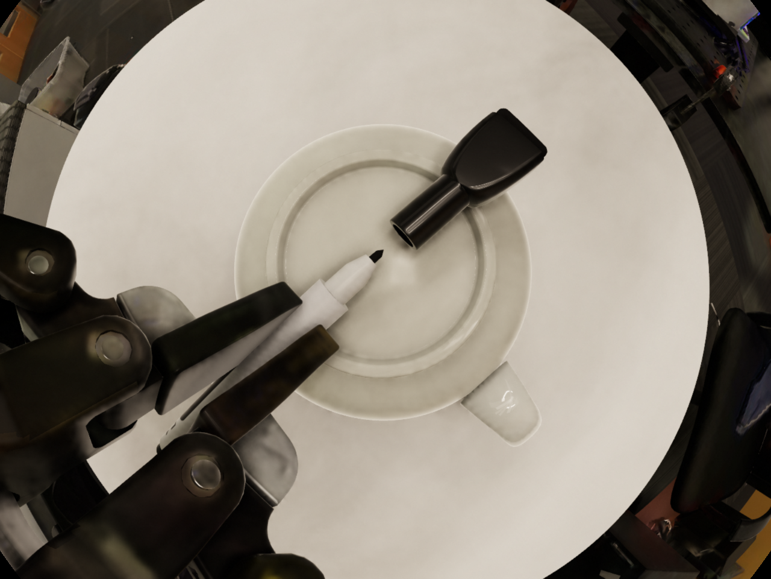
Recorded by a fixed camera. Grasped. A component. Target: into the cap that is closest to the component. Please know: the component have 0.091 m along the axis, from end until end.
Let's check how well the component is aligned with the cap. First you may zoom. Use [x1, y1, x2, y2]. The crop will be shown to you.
[270, 180, 430, 340]
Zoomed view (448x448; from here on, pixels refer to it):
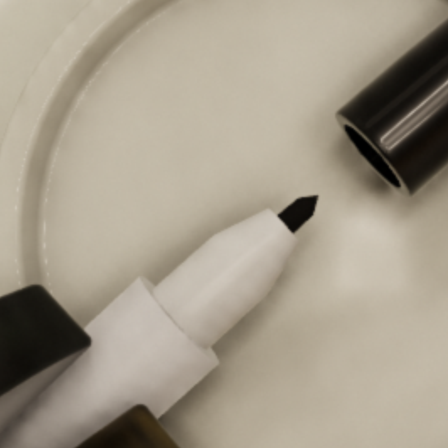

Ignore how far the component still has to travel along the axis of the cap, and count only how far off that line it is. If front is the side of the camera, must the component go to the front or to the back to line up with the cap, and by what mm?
To the back, 1.7 mm.

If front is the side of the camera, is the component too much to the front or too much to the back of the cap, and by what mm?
Too much to the front, 1.7 mm.

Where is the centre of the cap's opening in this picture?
(372, 156)

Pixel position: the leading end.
(319, 194)

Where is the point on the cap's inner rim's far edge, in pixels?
(367, 160)

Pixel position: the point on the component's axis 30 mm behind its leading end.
(63, 426)

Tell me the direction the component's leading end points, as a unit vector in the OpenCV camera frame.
[0.74, -0.67, 0.02]

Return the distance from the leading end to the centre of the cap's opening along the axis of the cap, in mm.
5.9 mm

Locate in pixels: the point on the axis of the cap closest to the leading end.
(321, 200)

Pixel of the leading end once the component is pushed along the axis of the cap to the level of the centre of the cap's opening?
(370, 149)
